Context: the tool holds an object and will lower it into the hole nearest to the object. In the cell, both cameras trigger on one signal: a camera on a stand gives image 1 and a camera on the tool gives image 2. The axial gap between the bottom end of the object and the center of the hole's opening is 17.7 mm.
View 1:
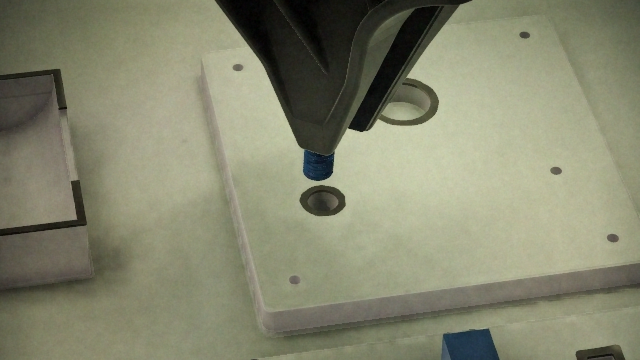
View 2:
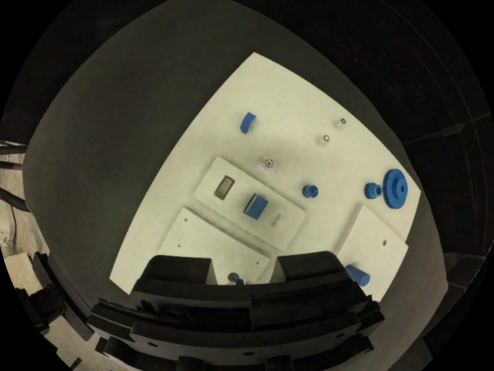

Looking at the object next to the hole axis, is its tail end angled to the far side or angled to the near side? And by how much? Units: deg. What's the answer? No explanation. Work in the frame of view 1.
0 deg
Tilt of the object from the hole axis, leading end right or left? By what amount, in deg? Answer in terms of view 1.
2 deg left
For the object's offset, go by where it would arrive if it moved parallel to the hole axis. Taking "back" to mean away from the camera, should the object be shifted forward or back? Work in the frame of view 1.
back
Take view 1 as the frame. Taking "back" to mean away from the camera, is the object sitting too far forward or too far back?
too far forward
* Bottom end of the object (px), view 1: [317, 171]
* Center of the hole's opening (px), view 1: [323, 200]
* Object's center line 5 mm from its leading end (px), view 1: [318, 158]
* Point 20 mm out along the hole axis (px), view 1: [324, 148]
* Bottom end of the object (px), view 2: [239, 282]
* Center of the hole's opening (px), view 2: [233, 277]
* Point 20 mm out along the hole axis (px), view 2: [233, 286]
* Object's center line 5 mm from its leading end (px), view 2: [239, 284]
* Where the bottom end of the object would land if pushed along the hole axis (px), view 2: [238, 274]
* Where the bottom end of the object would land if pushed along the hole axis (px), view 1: [316, 217]
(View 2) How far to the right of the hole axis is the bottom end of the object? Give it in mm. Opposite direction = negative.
+6
